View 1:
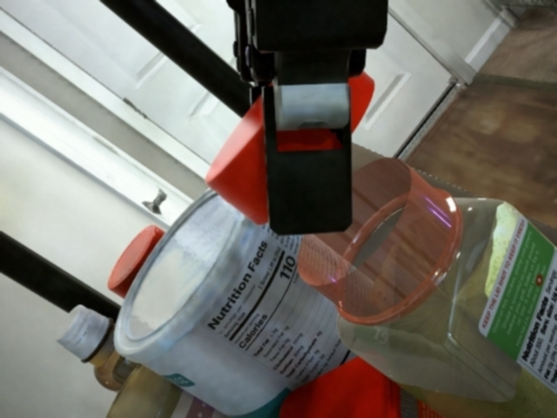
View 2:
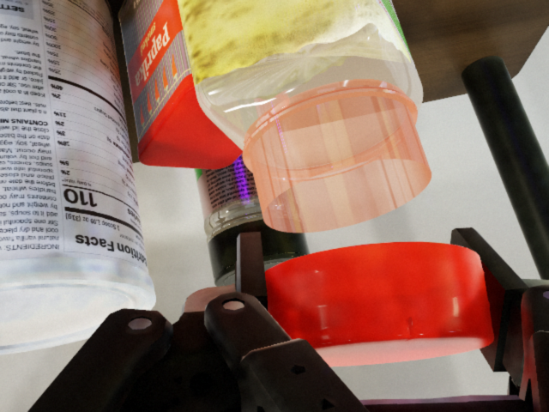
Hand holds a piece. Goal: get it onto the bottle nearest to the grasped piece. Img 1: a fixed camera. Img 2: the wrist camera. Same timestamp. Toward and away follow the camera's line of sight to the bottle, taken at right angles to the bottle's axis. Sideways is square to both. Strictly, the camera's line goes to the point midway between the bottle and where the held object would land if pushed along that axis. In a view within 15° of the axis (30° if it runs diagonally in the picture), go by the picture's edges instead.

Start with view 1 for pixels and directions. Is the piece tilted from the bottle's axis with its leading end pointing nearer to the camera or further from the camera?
nearer

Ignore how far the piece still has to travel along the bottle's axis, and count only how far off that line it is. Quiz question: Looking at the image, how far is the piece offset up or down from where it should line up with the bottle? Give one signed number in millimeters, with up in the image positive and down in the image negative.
+8.3 mm

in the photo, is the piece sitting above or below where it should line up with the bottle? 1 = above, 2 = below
1
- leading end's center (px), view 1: (312, 151)
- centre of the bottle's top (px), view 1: (390, 251)
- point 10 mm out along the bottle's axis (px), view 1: (369, 234)
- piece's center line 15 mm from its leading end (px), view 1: (273, 120)
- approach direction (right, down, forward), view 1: [0.73, 0.57, 0.37]
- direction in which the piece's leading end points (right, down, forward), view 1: [0.77, 0.59, 0.22]
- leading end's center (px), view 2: (366, 273)
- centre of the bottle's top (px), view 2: (330, 143)
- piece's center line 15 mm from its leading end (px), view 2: (374, 333)
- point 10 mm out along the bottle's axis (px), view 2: (339, 173)
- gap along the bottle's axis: 41.8 mm
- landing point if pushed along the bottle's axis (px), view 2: (326, 130)
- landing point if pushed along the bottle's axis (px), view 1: (404, 229)
